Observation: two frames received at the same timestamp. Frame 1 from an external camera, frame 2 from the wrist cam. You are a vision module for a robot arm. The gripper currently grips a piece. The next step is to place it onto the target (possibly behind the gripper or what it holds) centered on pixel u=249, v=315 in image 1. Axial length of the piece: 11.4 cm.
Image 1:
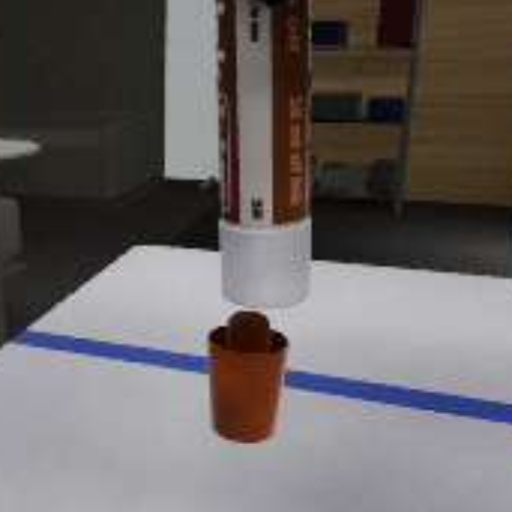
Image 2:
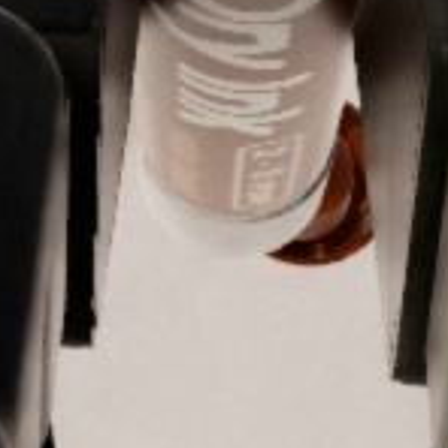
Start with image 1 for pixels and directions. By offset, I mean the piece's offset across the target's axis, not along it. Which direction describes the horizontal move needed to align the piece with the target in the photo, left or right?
Left
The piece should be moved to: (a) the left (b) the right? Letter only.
a
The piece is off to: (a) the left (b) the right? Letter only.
b
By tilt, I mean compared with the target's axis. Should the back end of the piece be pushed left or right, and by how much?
Right, 4°
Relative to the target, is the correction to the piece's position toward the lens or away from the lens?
Away from the lens
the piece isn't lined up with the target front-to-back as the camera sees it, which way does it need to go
back, away from the camera
